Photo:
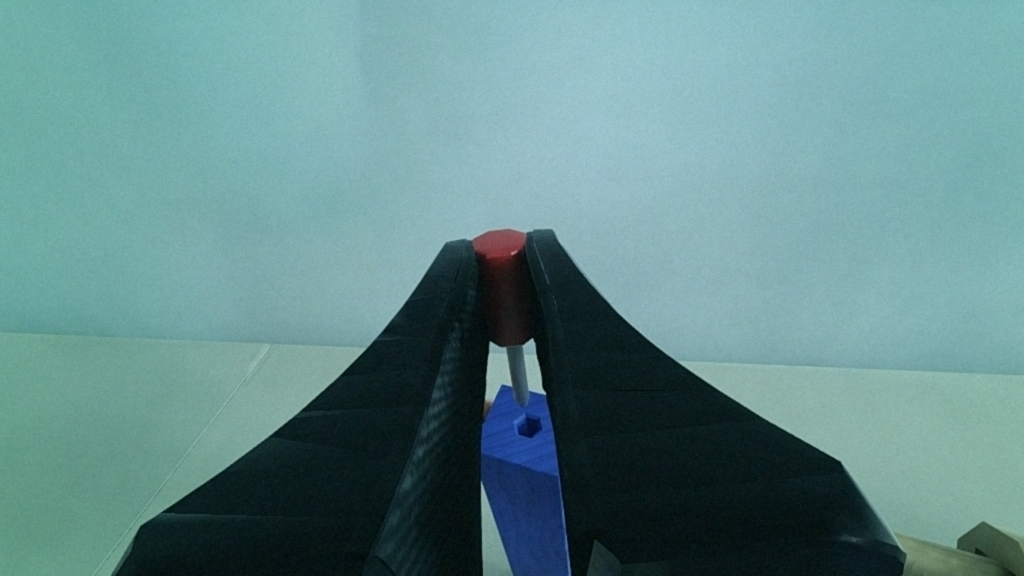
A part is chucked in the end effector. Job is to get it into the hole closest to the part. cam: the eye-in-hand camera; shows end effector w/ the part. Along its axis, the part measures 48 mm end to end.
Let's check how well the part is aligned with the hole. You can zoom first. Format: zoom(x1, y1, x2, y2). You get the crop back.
zoom(410, 290, 600, 480)
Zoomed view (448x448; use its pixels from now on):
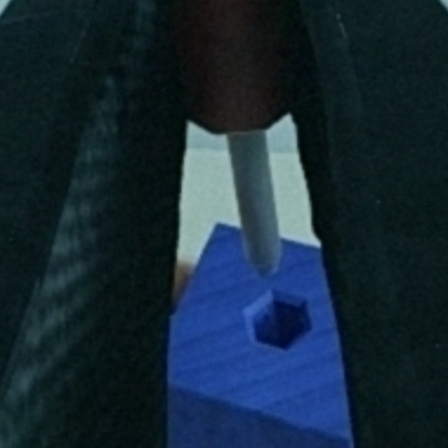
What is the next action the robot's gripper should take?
Tilt the part's upper end 9° to the near side, pivoting on its lower end. Move the part 3.5 mm to the near side. Then guide it straight in.
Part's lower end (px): (266, 270)
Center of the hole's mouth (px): (278, 320)
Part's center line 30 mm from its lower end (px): (233, 49)
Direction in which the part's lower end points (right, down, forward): [0.12, 0.86, 0.50]
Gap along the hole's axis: 4.8 mm
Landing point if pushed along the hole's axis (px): (270, 294)
